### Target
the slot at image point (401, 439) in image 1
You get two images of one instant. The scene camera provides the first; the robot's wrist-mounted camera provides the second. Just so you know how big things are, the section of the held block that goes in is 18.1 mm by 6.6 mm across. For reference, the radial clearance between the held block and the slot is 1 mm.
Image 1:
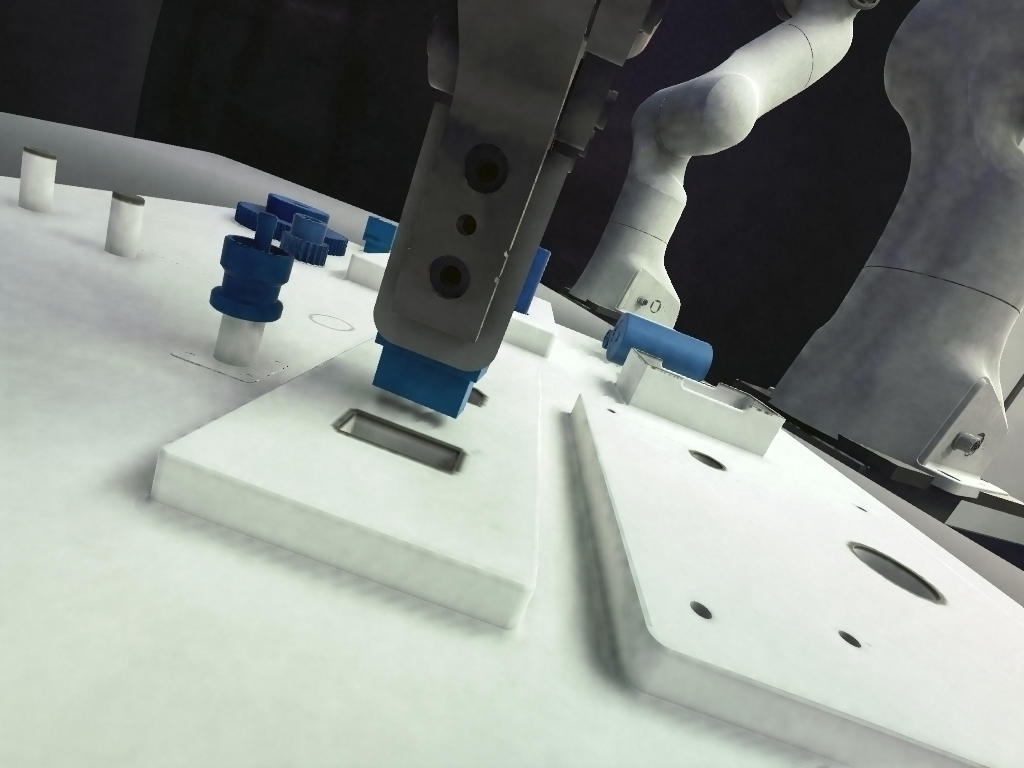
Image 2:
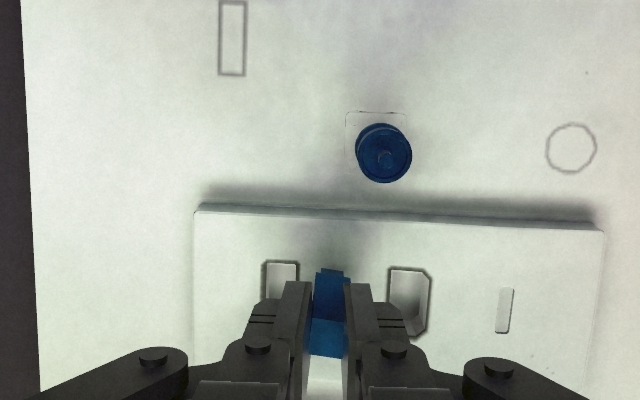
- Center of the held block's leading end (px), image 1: (419, 397)
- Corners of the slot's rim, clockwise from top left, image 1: (336, 427), (355, 411), (460, 450), (452, 471)
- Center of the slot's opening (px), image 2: (280, 297)
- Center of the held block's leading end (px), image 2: (328, 298)
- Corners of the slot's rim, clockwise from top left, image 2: (266, 262), (296, 264), (293, 330), (264, 329)
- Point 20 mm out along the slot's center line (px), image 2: (274, 325)
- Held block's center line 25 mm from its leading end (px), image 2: (328, 336)
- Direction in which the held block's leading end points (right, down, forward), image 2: [0.01, -0.21, 0.98]
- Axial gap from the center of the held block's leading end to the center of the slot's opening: 3.1 mm
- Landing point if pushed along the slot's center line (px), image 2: (328, 294)
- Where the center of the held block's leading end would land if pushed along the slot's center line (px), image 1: (414, 411)
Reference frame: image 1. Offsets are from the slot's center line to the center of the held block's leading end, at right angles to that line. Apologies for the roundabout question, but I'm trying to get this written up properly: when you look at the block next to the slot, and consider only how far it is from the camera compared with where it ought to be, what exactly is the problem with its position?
It's too far from the camera
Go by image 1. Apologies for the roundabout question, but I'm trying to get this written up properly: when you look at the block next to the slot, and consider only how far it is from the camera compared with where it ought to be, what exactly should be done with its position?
Move it closer to the camera
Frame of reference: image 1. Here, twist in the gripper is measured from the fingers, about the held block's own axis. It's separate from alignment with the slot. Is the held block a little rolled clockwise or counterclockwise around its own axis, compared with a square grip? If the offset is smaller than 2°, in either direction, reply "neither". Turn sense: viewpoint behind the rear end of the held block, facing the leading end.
Clockwise
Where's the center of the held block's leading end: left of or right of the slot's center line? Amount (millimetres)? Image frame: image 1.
Right, 0.5 mm
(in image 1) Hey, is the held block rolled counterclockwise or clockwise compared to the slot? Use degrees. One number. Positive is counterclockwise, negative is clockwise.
-4.3
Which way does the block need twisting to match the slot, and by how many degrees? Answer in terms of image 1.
Counterclockwise, 4.3°
